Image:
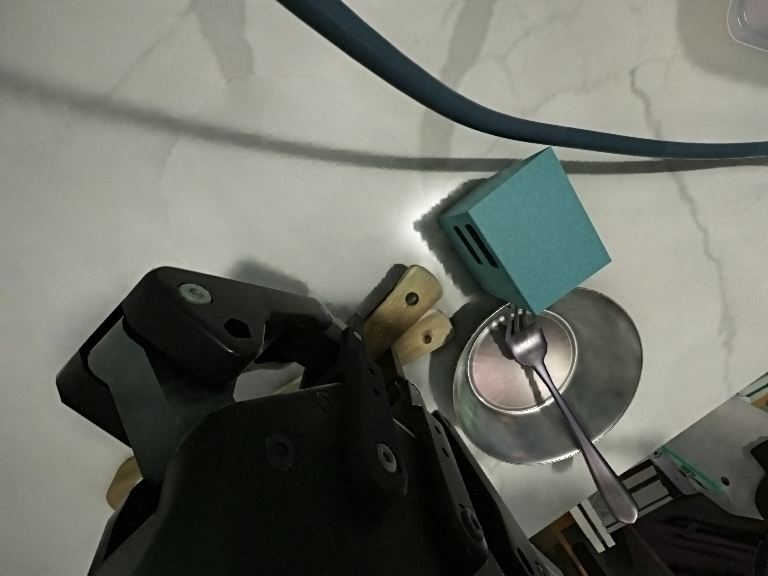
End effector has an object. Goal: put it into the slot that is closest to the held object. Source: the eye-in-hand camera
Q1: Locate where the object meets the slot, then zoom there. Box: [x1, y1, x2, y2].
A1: [330, 190, 530, 390]
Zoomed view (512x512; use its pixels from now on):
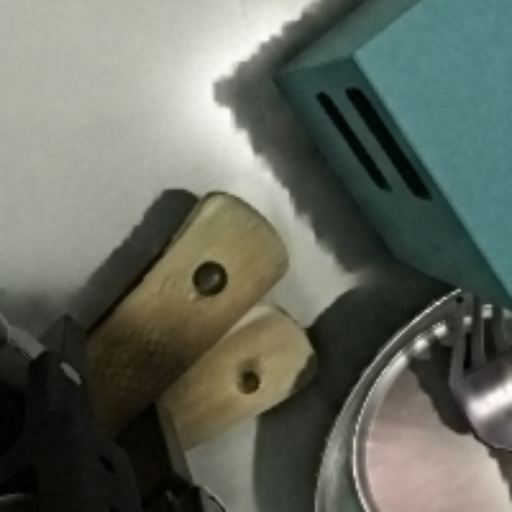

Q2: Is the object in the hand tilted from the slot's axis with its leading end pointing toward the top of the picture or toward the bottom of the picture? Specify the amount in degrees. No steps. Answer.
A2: up, 8°

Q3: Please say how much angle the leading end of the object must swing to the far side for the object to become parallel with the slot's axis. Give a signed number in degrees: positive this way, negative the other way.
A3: 0

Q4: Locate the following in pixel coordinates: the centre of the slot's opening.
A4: [353, 142]

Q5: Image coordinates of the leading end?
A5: [262, 216]

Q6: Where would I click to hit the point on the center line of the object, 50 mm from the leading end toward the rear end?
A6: [116, 365]

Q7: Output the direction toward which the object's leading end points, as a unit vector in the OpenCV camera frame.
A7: [0.69, -0.72, -0.08]

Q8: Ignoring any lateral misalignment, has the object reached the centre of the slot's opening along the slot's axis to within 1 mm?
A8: no

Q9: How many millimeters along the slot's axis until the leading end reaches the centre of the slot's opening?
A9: 26.0 mm

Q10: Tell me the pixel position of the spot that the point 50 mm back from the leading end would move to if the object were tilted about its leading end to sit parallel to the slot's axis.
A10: [97, 343]

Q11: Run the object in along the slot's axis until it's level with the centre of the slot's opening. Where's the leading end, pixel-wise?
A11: [352, 146]

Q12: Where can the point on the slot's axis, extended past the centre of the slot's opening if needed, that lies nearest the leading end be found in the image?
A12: [262, 213]
